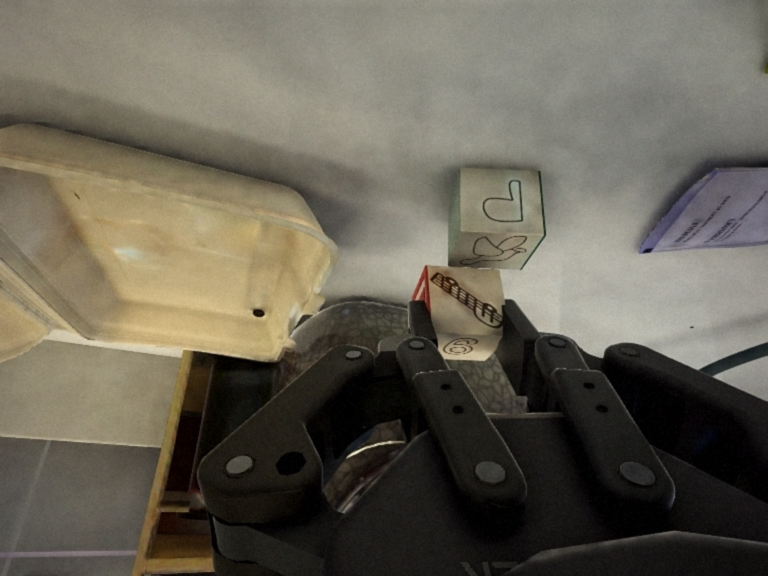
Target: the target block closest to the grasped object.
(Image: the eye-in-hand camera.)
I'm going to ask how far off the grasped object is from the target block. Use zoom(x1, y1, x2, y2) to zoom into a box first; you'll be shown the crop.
zoom(340, 170, 610, 440)
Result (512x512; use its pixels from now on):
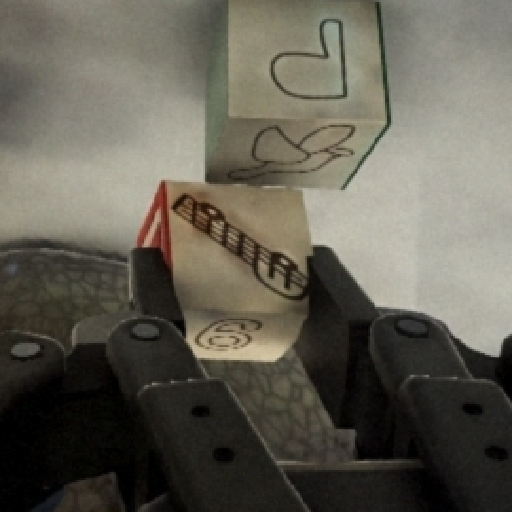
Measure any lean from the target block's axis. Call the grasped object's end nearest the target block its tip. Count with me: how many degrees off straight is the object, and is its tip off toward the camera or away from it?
4 degrees, away from the camera.
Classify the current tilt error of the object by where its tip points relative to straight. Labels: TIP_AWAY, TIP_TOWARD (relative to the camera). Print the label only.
TIP_AWAY
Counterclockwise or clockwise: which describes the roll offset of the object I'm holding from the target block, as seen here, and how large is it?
Clockwise, 6°.
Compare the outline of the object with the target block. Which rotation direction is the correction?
Counterclockwise
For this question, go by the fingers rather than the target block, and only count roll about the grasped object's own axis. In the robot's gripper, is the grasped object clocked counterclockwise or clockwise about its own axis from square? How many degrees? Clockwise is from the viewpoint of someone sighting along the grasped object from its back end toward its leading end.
7° clockwise
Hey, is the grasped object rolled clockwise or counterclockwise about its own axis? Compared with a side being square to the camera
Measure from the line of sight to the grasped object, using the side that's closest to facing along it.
clockwise
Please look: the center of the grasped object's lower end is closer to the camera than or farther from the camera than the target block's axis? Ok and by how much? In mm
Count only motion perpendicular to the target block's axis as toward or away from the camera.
15.6 mm farther
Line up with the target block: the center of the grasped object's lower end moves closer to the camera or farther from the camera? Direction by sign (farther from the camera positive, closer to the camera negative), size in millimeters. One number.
-15.6
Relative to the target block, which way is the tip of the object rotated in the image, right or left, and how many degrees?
Left, 4 degrees
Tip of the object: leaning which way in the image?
Left
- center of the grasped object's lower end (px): [214, 216]
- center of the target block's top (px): [290, 156]
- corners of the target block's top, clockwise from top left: [226, 115], [392, 123], [344, 191], [203, 184]
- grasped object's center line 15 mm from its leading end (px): [220, 276]
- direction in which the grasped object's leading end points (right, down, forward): [0.00, -0.88, 0.47]
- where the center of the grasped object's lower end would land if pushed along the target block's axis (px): [214, 191]
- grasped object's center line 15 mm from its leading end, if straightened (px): [215, 279]
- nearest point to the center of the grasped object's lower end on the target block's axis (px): [291, 182]
